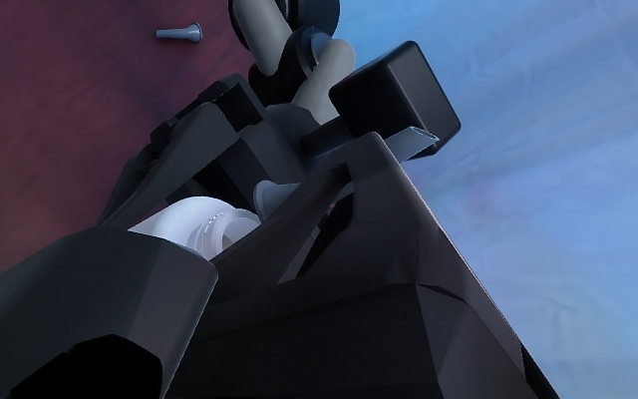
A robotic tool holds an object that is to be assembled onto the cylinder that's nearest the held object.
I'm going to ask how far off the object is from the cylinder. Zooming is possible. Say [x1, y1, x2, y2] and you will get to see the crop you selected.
[170, 19, 550, 399]
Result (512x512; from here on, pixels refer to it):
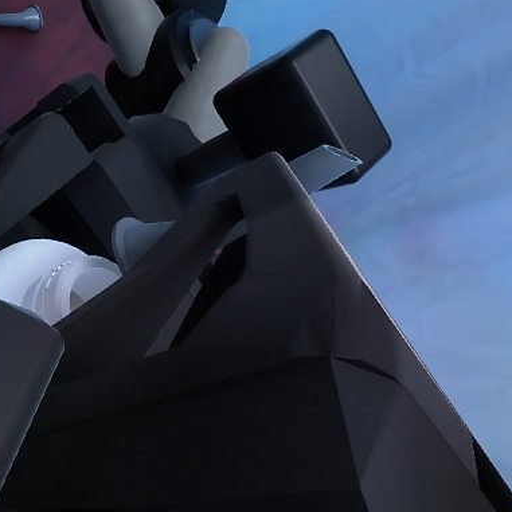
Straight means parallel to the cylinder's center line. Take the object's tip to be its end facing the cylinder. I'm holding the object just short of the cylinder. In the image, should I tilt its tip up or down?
Up
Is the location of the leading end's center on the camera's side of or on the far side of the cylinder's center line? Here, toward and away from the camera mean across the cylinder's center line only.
Far side
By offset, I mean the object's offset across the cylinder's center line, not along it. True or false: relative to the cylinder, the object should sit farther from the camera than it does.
False
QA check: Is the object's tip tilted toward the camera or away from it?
The tip is tilted 14° toward the camera.
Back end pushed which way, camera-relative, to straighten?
Toward the camera.
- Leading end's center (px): (146, 265)
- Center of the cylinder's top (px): (105, 309)
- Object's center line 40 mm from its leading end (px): (308, 173)
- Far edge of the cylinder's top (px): (142, 293)
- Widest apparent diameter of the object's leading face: 104 px
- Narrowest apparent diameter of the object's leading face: 47 px
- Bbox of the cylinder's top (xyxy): [57, 254, 147, 367]
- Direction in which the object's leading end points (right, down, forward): [-0.81, 0.46, 0.36]
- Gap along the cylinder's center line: 8 mm
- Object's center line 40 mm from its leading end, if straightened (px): (302, 196)
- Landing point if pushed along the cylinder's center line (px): (120, 277)
